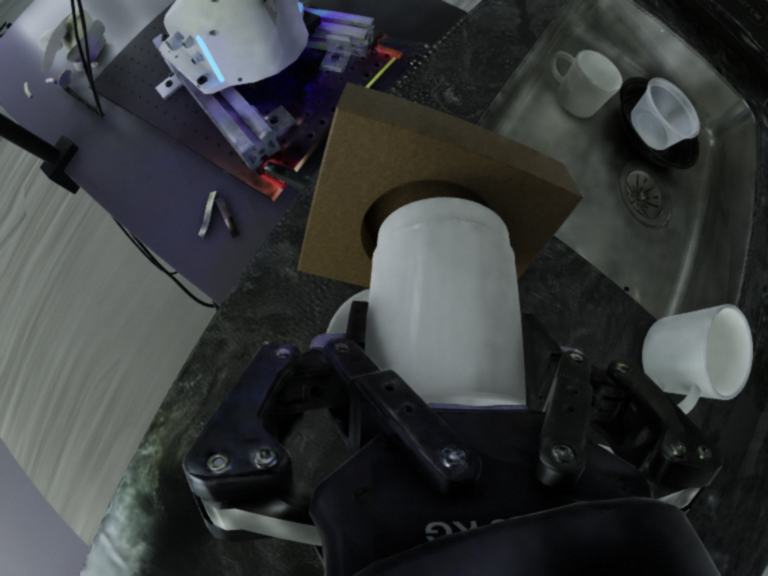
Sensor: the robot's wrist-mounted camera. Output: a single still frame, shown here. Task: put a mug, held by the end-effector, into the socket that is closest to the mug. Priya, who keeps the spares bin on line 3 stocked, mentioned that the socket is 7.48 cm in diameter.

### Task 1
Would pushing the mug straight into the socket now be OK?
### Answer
No. Tilt the mug's tail end 3 degrees to the right and 12 degrees toward the viewer, pivoting on its leading end. Shift the mug 7.3 mm to the left and 7.4 mm away from the viewer. Then slide it straight in.
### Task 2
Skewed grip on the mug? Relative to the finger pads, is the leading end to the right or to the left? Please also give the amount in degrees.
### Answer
Right, 1 degree
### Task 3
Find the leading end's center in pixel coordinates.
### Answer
(443, 239)
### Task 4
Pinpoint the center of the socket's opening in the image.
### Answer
(429, 237)
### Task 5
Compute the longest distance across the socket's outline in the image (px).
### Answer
137 px
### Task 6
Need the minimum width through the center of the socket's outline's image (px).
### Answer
103 px
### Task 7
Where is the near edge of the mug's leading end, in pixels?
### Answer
(440, 195)
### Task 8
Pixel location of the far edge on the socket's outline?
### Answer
(433, 283)
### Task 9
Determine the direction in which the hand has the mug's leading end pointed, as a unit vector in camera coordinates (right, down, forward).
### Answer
[0.07, -0.88, 0.47]
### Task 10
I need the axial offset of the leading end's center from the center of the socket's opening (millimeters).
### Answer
10.2 mm
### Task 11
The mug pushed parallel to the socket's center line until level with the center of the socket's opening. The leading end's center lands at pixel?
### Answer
(442, 226)
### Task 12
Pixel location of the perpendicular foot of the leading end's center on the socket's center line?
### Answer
(430, 250)
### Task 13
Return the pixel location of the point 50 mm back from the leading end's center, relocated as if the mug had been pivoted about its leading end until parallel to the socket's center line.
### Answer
(449, 318)
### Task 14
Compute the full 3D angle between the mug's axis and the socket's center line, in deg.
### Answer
13 degrees
